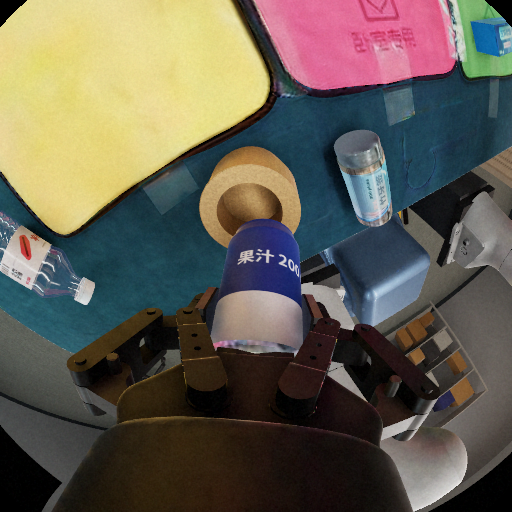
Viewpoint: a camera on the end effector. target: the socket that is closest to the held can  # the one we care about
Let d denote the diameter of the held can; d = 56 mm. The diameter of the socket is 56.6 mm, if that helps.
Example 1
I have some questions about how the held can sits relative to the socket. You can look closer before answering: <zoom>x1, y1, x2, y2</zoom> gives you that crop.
<zoom>110, 130, 390, 410</zoom>
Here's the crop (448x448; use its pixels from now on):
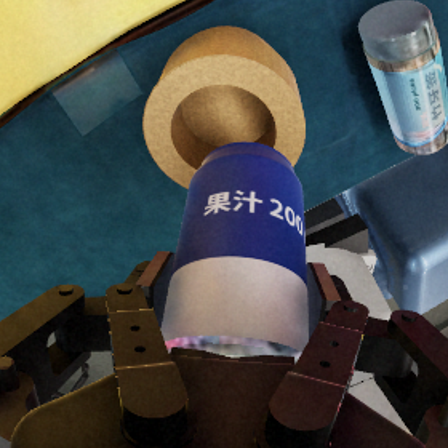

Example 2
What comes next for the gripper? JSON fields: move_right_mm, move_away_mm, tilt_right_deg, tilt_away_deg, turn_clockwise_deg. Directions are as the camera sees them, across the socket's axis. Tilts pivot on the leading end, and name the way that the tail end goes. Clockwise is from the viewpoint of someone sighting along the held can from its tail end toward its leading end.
{"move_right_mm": -15.0, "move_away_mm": -14.1, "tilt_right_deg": 0, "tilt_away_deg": -9, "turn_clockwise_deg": 0}
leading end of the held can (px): (246, 178)
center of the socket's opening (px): (222, 134)
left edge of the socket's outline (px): (170, 128)
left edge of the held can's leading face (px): (199, 173)
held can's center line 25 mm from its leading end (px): (244, 216)
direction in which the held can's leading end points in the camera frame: [0.08, -0.75, 0.66]
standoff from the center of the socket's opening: 18.3 mm
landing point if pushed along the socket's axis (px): (248, 159)
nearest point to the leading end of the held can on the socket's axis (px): (219, 152)
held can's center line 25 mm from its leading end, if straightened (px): (245, 210)
